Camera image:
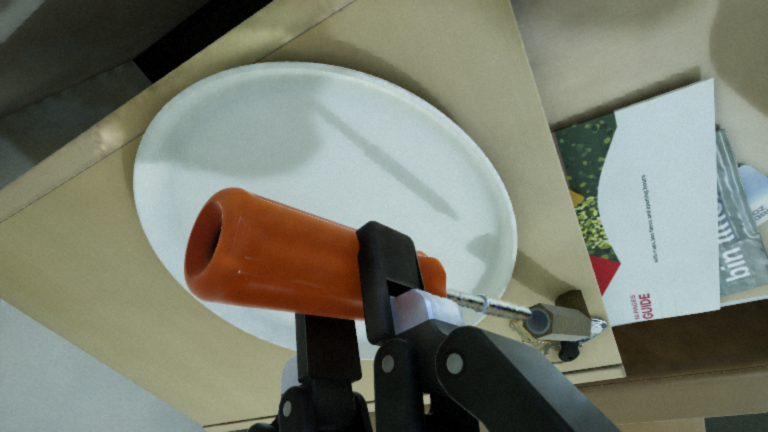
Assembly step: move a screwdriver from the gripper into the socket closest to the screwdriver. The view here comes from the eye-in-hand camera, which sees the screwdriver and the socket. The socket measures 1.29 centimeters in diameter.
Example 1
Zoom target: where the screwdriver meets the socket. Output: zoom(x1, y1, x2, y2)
zoom(500, 270, 600, 370)
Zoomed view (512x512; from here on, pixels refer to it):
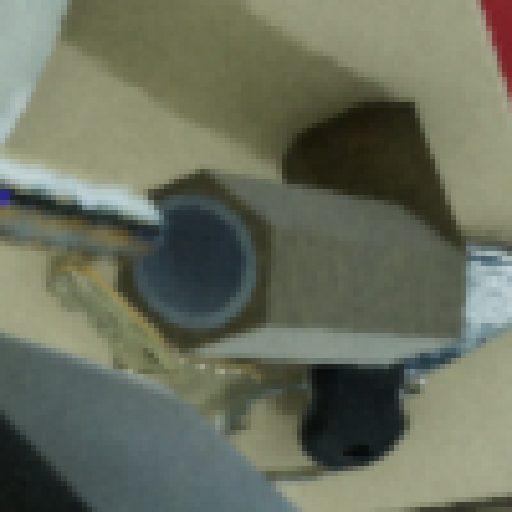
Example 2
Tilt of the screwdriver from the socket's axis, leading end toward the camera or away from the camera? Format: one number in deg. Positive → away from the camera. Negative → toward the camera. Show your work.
If it were straight, the screwdriver would be seen about 27° from end-on
It's seen about 24° from end-on
Its tail end leans 27 - 24 = 3° toward the camera, so its leading end points away from the camera
Final answer: 3
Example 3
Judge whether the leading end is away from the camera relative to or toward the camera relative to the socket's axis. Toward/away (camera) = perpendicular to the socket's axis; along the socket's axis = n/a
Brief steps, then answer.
Leading end at (161, 233), socket at (192, 260)
Gap along the axis ≈ 16.4 mm
Pushed straight in, it lands at (227, 242)
Its miss has a component of 35.4 px toward the camera
Scale that way ≈ 8.13 px/mm
Offset = 35.4 / 8.13 = 4.4 mm
Final answer: Toward
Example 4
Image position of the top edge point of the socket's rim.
(194, 206)
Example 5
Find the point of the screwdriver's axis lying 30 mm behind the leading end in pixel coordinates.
(36, 204)
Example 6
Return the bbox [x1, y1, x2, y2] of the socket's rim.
[142, 206, 244, 316]
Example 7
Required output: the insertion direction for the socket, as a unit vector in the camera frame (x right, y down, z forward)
[0.73, 0.23, 0.64]
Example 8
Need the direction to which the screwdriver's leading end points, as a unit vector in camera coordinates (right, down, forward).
[0.69, 0.28, 0.67]
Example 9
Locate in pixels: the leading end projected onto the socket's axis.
(124, 252)
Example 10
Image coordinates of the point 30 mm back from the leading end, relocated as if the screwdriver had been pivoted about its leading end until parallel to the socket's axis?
(21, 215)
